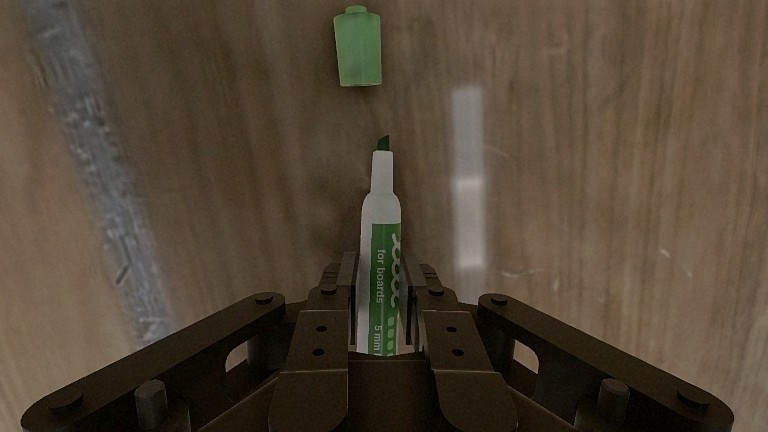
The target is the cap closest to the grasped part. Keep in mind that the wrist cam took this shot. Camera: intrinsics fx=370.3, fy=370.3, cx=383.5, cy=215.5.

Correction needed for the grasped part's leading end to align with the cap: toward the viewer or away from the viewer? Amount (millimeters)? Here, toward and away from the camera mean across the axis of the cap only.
Can't tell exactly from this view: somewhere between 13.0 mm toward and 9.0 mm away. I'd look again from closer, or from another side.

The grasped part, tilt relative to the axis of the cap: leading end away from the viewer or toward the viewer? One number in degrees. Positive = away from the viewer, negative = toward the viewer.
+10

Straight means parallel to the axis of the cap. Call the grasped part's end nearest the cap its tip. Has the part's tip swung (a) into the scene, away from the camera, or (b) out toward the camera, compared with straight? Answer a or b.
a

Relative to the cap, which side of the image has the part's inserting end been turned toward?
Right

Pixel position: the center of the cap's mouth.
(361, 84)

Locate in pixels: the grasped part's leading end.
(385, 135)

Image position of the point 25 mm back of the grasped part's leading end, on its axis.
(383, 197)

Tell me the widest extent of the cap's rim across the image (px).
25

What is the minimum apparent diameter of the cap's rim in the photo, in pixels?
2

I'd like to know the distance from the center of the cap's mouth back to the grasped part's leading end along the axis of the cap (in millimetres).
19.5

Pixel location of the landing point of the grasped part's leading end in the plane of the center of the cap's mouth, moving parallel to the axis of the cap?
(382, 83)
